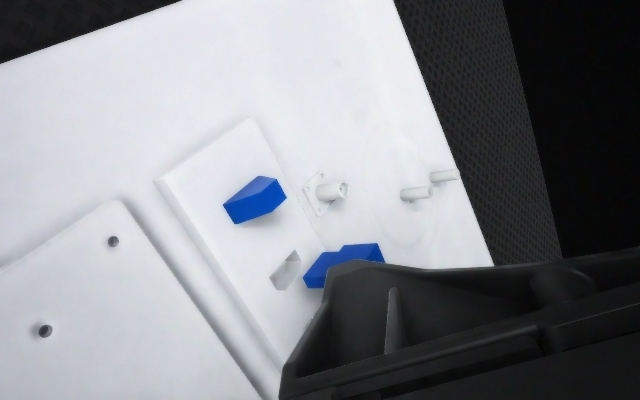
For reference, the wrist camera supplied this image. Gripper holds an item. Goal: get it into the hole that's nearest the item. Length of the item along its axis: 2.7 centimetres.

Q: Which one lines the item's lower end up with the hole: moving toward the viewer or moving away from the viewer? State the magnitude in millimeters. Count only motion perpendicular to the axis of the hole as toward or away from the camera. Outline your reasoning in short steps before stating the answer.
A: Leading end at [316, 272], hole at [288, 272]
Gap along the axis ≈ 11.6 mm
Pushed straight in, it lands at [297, 272]
Its miss has a component of 9.3 px away from the viewer
Scale that way ≈ 1.7 px/mm
Offset = 9.3 / 1.7 = 5.5 mm
Answer: 5.5 mm toward
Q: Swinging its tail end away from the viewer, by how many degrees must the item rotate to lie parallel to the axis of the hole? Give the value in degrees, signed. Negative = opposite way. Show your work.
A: If it were straight, the item would be seen about 46° from end-on
It's seen about 51° from end-on
Its tail end leans 51 - 46 = 5° away from the viewer, so its leading end points toward the viewer
Answer: -5
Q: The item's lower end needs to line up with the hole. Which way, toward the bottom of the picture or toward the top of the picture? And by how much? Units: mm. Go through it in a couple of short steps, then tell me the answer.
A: Leading end at [316, 272], hole at [288, 272]
Gap along the axis ≈ 11.6 mm
Pushed straight in, it lands at [297, 272]
Its miss has a component of 0.3 px toward the top of the picture
Scale that way ≈ 2.36 px/mm
Offset = 0.3 / 2.36 = 0.1 mm
Answer: 0.1 mm down
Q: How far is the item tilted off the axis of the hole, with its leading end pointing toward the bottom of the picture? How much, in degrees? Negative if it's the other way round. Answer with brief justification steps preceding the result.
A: Leading end at [316, 272]
10 mm back along its center line: [336, 272]
If it were straight, that would be at [335, 272]
The difference has a component of 0.7 px toward the top of the picture
At about 2.53 px/mm, that's 0.7 / 2.53 = 0.3 mm
Its tail end leans asin(0.3 / 10) = 2° that way, so its leading end points toward the bottom of the picture
Answer: 2
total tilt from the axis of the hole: 5°
